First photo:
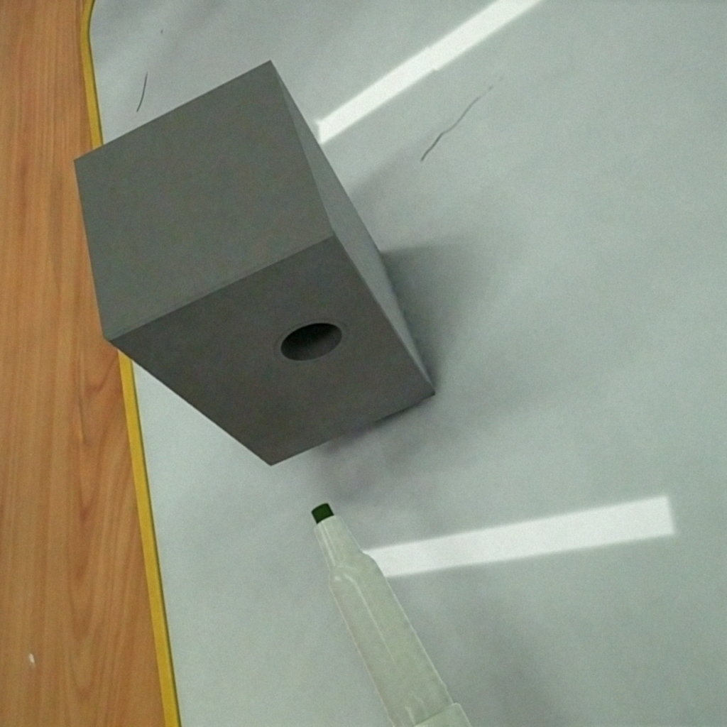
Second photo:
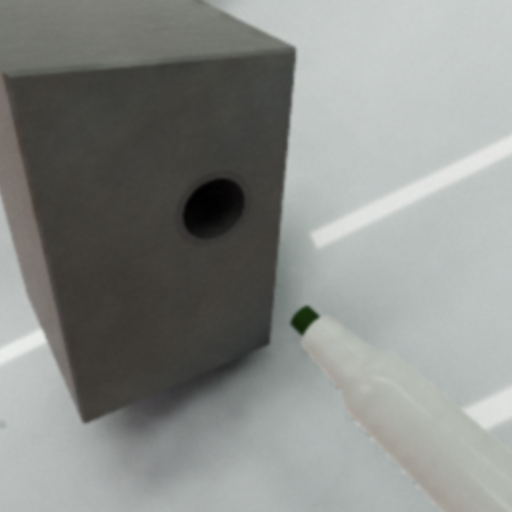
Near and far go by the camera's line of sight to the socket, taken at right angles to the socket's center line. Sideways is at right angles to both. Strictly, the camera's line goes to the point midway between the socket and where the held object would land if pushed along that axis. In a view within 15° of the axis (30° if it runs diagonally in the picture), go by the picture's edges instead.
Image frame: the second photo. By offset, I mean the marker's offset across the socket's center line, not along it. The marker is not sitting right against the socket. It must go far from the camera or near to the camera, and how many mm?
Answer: Far from the camera, by 6.8 mm.

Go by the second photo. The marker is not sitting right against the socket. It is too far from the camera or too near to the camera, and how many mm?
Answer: Too near to the camera, by 6.8 mm.

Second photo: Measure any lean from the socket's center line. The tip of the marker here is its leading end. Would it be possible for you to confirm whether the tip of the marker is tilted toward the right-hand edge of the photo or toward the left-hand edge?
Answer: It is tilted toward the left-hand edge.

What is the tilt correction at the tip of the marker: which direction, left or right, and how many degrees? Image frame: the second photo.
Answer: Right, 3°

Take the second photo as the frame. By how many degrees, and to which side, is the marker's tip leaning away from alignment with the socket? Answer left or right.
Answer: 3 degrees, left

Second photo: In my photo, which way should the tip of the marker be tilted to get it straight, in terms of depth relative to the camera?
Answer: Away from the camera

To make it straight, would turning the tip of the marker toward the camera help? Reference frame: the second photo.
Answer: No

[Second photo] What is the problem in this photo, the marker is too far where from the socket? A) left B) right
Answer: A
